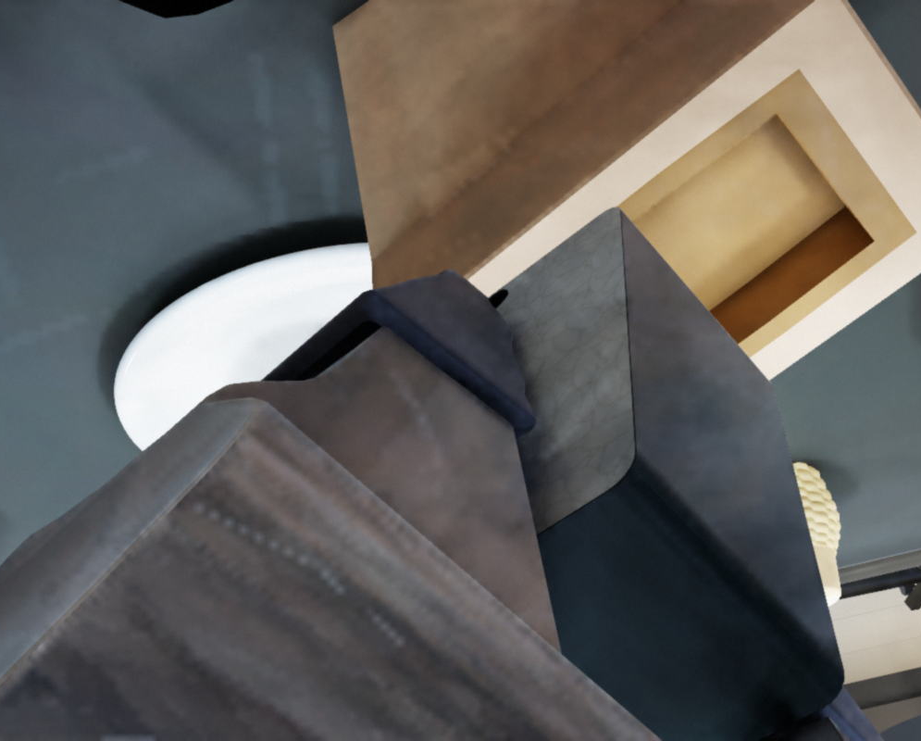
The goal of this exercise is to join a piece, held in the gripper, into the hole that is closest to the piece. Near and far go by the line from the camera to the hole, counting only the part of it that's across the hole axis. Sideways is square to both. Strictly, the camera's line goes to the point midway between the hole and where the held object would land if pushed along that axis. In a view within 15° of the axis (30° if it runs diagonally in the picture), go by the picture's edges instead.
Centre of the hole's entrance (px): (697, 277)
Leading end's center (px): (527, 407)
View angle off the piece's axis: 33°
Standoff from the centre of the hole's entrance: 39.9 mm
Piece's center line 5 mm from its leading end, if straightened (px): (535, 440)
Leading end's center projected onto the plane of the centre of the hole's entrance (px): (484, 214)

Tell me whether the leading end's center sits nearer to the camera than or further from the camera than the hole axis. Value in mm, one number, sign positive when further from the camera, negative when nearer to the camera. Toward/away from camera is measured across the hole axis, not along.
-18.3

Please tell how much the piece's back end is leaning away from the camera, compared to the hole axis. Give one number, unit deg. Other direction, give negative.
-4

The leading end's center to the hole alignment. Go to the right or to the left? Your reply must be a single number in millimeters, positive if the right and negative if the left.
20.9

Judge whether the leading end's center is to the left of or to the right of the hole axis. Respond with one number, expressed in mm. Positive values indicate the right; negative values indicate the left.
-20.9

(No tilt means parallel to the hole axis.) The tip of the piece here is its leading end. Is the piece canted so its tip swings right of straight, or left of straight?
Right

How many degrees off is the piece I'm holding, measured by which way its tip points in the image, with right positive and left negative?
8°

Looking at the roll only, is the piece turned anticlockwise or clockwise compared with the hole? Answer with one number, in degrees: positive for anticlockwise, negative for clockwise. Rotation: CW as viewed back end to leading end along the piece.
1

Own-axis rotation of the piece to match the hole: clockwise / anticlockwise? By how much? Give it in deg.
Clockwise, 1°
